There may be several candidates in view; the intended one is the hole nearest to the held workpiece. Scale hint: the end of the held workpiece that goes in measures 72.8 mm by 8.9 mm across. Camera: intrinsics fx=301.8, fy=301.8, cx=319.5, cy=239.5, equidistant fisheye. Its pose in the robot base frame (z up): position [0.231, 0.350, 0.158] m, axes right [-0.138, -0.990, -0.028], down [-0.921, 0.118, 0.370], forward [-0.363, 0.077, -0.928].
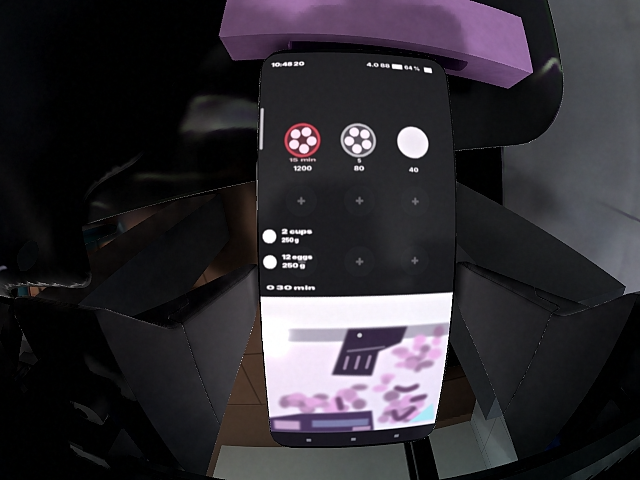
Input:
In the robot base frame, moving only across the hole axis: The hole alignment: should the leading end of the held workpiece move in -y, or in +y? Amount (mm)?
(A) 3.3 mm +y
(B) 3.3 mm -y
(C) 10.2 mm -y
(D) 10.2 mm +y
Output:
C
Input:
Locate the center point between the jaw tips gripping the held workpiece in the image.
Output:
x=355, y=277
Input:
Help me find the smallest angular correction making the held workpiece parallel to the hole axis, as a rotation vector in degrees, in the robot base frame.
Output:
[-1, 0, -3]
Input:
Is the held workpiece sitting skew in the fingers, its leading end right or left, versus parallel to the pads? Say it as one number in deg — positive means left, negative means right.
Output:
-0.2
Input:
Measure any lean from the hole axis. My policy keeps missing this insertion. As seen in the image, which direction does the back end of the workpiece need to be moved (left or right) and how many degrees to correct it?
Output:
Left, 3.1 degrees
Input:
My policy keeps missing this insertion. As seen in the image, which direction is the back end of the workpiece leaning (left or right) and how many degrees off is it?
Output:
Right, 3.1 degrees
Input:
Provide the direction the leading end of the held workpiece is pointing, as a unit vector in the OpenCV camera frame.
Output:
[-0.01, -1.00, -0.07]
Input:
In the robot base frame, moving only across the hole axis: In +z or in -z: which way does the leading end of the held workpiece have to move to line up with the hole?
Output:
-z
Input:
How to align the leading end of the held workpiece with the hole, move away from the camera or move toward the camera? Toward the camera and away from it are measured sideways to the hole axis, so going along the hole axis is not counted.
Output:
Away
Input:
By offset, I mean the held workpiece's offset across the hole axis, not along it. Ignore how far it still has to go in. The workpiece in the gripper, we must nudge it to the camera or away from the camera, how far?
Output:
Away from the camera, 3.3 mm.
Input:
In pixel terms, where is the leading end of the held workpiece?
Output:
x=355, y=52
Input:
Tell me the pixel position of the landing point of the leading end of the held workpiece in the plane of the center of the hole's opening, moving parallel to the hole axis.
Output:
x=355, y=47
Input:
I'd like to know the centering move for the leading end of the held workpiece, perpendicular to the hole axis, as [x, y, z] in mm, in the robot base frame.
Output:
[-2.5, -10.2, -1.8]
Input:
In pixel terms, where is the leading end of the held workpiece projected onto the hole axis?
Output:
x=381, y=57
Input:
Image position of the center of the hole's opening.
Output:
x=381, y=52
